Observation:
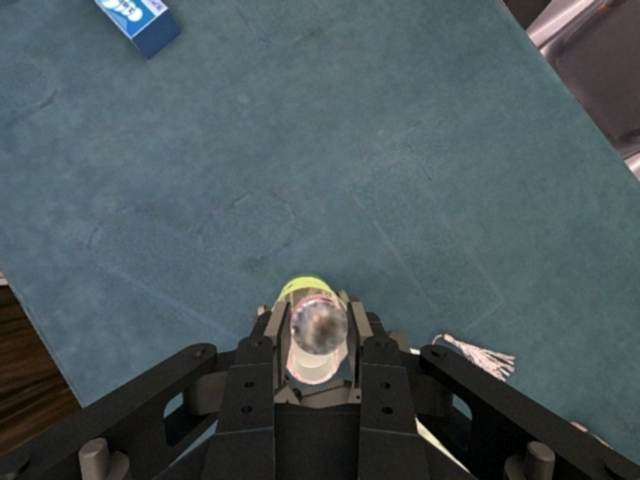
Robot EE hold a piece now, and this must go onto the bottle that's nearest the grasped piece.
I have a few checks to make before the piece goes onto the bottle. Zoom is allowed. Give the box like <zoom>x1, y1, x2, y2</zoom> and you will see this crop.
<zoom>230, 200, 460, 430</zoom>
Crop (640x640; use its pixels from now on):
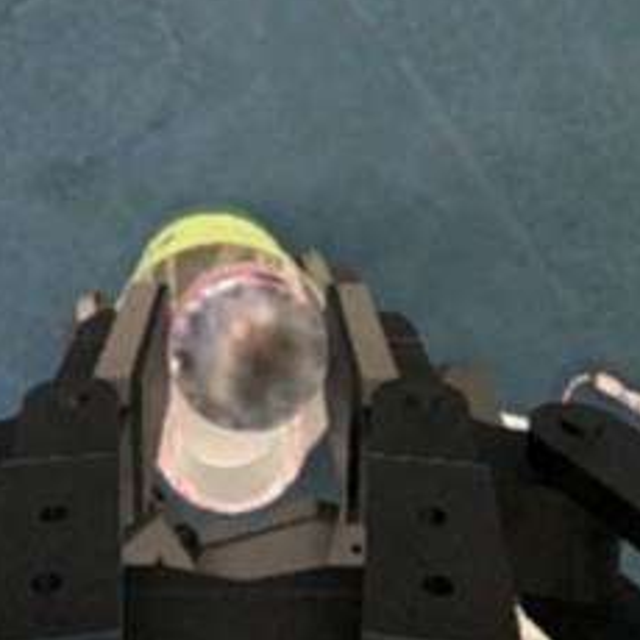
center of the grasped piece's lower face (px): (246, 340)
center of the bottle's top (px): (231, 444)
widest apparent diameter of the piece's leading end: 158 px
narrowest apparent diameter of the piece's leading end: 156 px
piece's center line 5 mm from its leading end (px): (246, 347)
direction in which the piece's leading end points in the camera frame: [0.01, 0.00, 1.00]
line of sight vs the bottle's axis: 17°
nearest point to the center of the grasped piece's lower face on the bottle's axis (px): (230, 462)
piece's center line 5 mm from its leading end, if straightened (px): (246, 345)
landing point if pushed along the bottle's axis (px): (246, 330)
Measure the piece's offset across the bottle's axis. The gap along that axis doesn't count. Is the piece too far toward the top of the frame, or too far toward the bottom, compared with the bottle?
Too far toward the top
